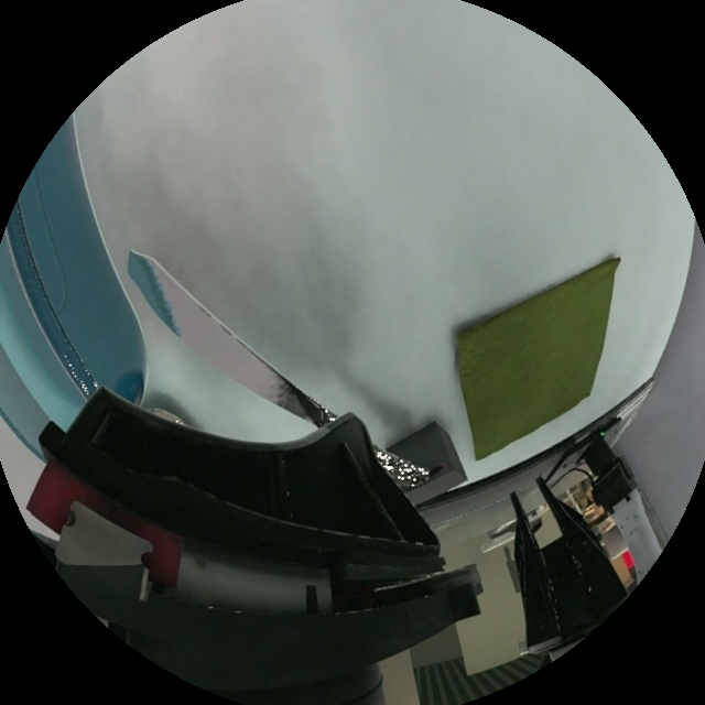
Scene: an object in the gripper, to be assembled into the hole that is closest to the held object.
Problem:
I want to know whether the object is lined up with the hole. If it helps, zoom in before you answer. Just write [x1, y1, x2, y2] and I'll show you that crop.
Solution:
[350, 420, 470, 540]
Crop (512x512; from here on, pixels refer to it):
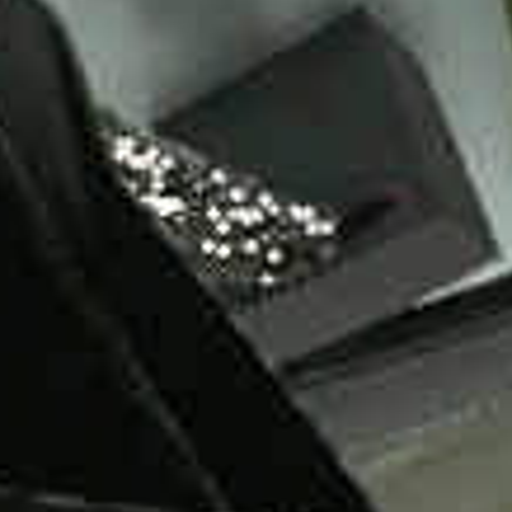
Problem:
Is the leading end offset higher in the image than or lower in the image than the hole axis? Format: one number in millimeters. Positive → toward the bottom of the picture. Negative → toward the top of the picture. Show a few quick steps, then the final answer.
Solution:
Leading end at (311, 266), hole at (334, 233)
Gap along the axis ≈ 0.8 mm
Pushed straight in, it lands at (313, 267)
Its miss has a component of 40.4 px toward the bottom of the picture
Scale that way ≈ 5.4 px/mm
Offset = 40.4 / 5.4 = 7.5 mm
Final answer: 7.5
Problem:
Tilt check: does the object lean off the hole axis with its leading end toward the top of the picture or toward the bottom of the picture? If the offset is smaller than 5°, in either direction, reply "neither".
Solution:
neither
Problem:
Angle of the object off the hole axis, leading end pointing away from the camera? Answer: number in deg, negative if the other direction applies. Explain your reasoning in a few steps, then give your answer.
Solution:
If it were straight, the object would be seen about 31° from end-on
It's seen about 33° from end-on
Its tail end leans 33 - 31 = 2° further from the camera, so its leading end points nearer to the camera
Final answer: -2
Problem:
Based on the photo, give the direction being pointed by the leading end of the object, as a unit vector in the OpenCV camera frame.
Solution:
[0.66, 0.61, 0.44]
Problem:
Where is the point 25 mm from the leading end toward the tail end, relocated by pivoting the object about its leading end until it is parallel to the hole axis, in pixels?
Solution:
(245, 231)
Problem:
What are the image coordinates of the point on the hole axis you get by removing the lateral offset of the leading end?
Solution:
(332, 232)
